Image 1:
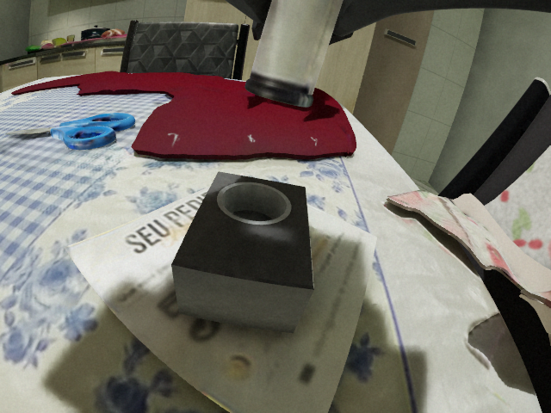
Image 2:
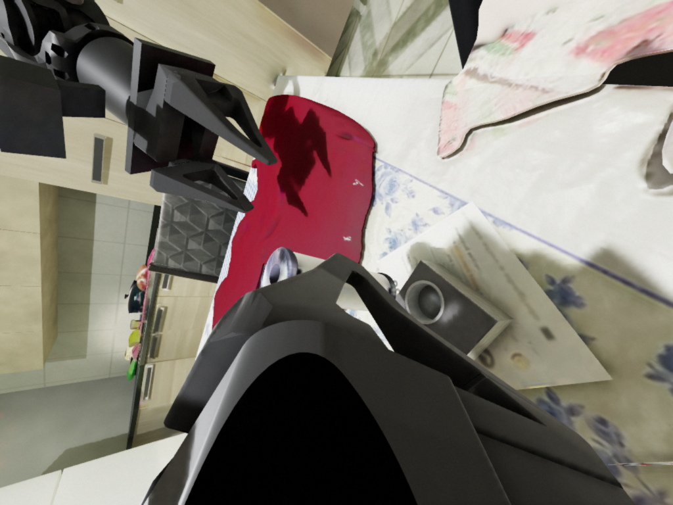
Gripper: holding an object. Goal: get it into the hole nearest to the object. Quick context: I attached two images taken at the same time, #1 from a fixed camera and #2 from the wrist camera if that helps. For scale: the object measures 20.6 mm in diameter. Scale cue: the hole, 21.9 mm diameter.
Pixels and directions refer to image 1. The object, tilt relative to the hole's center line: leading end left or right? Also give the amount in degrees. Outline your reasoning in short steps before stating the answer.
Leading end at (277, 96)
20 mm back along its center line: (296, 34)
If it were straight, that would be at (290, 32)
The difference has a component of 6.4 px right
At about 3.53 px/mm, that's 6.4 / 3.53 = 1.8 mm
Its rear end leans asin(1.8 / 20) = 5° that way, so its leading end points left
So: left, 5°
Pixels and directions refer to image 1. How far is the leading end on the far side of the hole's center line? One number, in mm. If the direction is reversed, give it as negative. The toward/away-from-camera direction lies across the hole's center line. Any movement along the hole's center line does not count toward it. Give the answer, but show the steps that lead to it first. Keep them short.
Image 1: leading end at (277, 96), hole at (254, 200)
Image 2: leading end at (380, 293), hole at (423, 301)
Let g be the gap along the axis, d the offset away from image 1's camera, and s the offset to the right in image 1
s ≈ 1.6 mm
In image 1 it looks 31.7 mm out along the axis: 0.84 g + 0.54 d - 0.01 s = 31.7
In image 2 it looks -4.7 mm across the axis (down is positive): -0.67 d - 0.74 s = -4.7
Solving: g = 34.4 mm, d = 5.2 mm
So: 5.2
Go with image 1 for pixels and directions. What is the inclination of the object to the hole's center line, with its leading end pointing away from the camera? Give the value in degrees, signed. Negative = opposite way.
-3
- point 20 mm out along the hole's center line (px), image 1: (263, 145)
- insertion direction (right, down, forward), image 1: [-0.18, 0.82, 0.55]
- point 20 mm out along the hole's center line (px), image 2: (402, 302)
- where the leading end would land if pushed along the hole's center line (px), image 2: (418, 294)
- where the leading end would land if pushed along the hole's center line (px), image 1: (260, 193)
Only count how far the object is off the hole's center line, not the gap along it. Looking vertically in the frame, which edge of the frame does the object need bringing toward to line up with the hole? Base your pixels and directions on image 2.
The bottom edge
